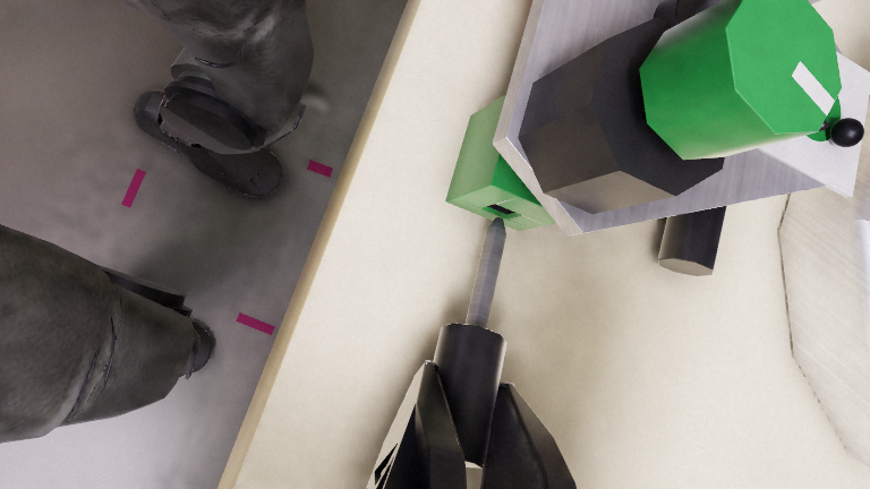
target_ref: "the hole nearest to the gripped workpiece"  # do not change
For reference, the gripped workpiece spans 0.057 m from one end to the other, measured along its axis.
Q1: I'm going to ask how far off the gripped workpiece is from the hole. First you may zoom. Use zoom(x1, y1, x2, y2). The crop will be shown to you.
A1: zoom(400, 170, 560, 330)
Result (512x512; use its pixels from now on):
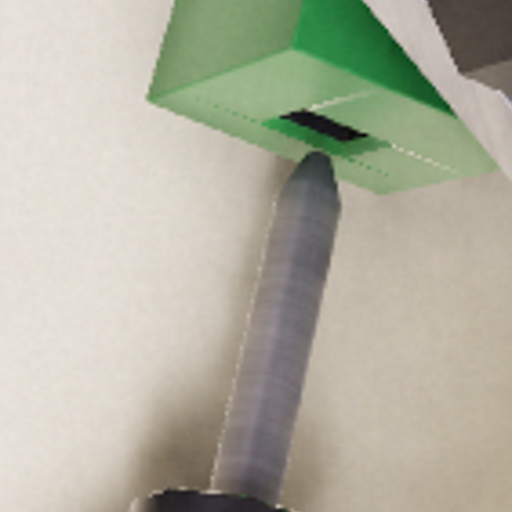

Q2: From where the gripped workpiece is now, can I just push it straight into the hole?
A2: No. Tilt the gripped workpiece's rear end 3° to the left and 10° away from the viewer, pivoting on its leading end. Then guide it straight in.
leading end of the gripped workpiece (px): (319, 154)
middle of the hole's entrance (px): (325, 130)
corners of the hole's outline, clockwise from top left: (271, 122), (308, 109), (380, 139), (341, 150)
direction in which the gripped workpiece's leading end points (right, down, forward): [0.23, -0.90, 0.37]
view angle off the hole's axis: 74°
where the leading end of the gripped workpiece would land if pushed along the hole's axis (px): (326, 130)
